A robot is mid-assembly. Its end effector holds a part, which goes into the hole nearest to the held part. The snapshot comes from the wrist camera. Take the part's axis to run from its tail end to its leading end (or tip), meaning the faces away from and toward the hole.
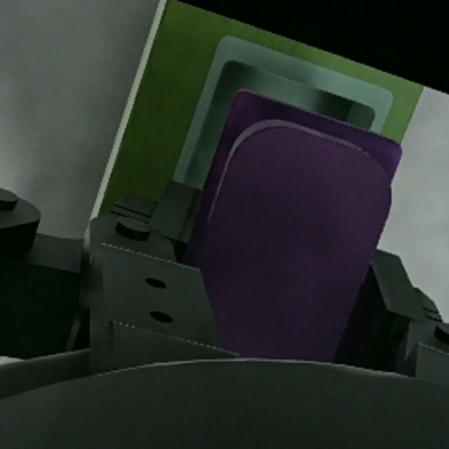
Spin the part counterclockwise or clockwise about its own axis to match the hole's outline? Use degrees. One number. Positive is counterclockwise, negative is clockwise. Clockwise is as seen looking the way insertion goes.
0
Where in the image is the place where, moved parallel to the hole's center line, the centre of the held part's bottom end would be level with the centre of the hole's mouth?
(247, 223)
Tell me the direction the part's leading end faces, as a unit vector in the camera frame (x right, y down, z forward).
[0.04, -0.18, 0.98]
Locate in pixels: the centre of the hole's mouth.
(250, 225)
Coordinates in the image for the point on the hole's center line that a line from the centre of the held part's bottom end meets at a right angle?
(262, 266)
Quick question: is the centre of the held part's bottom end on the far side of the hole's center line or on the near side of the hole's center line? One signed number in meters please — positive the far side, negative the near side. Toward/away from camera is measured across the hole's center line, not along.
-0.0006
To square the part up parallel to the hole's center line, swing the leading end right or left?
left
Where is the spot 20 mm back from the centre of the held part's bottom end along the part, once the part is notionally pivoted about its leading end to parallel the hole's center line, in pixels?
(271, 302)
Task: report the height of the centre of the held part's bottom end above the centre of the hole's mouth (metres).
0.0269
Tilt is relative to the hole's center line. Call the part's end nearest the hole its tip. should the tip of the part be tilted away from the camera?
no
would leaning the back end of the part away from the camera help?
yes
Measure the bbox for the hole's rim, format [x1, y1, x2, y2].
[130, 57, 378, 376]
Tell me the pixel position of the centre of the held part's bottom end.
(260, 264)
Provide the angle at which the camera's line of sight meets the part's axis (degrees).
12
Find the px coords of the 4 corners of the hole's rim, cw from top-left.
(226, 57), (378, 109), (271, 376), (130, 334)
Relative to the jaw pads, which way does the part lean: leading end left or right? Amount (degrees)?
0 deg
